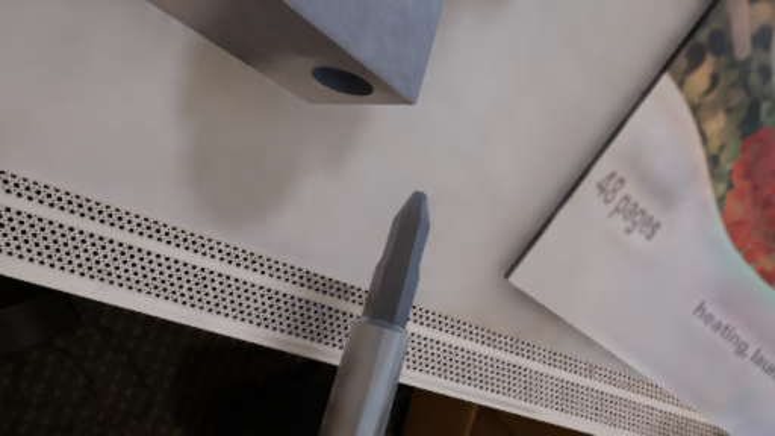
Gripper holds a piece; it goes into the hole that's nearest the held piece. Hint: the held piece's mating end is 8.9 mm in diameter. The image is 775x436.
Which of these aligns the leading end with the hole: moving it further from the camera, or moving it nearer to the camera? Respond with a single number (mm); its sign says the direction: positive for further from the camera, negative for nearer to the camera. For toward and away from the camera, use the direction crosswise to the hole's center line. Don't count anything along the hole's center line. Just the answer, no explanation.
+2
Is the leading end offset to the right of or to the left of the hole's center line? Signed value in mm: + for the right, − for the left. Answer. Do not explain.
+17
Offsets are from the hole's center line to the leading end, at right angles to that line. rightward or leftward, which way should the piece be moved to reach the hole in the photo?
leftward
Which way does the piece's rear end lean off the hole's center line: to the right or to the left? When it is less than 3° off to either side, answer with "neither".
neither
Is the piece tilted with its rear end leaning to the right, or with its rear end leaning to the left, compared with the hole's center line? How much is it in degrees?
Left, 1°
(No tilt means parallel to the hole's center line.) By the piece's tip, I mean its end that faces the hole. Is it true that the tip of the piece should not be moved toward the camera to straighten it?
No
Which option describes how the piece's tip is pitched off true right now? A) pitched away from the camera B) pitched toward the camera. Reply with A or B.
A
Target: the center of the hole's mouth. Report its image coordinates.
(342, 82)
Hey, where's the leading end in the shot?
(420, 193)
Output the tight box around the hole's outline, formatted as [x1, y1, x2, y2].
[310, 66, 373, 95]
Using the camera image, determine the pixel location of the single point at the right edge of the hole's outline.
(373, 91)
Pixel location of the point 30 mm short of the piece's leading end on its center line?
(365, 385)
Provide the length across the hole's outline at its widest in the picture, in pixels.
66 px
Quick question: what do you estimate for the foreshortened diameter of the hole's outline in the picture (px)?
22 px
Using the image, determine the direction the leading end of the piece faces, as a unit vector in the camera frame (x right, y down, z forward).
[0.28, -0.93, 0.23]
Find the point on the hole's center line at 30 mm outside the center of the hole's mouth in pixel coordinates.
(288, 263)
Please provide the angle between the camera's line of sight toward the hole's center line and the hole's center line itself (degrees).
71°
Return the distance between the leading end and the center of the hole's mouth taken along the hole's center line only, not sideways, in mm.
14 mm
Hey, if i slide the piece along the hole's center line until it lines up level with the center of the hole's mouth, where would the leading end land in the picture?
(443, 107)
